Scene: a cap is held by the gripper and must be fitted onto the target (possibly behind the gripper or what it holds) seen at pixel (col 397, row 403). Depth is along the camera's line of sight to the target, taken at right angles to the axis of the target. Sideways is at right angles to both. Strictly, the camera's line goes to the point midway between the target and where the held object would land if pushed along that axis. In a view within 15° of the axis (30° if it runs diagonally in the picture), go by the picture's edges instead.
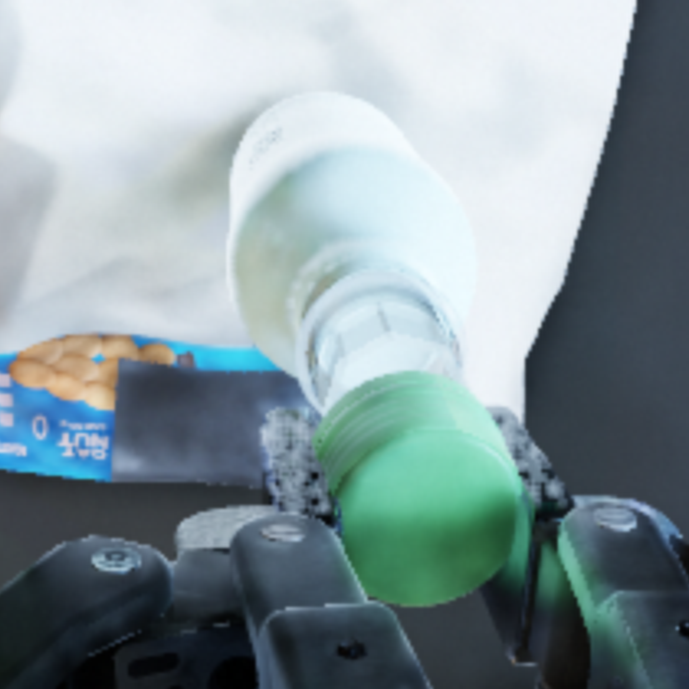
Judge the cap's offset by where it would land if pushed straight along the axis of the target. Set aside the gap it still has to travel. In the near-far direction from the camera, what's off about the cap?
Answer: It's too far from the camera.
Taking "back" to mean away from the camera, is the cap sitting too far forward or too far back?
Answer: too far back
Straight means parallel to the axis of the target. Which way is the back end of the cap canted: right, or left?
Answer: It's canted right.
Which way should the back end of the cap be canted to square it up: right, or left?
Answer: It should be canted left.
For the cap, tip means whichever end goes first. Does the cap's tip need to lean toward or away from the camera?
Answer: It needs to lean away from the camera.
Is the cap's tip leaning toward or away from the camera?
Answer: It's leaning toward the camera.
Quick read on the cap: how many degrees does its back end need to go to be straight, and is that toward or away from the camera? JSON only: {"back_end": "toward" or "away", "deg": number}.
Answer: {"back_end": "toward", "deg": 3}
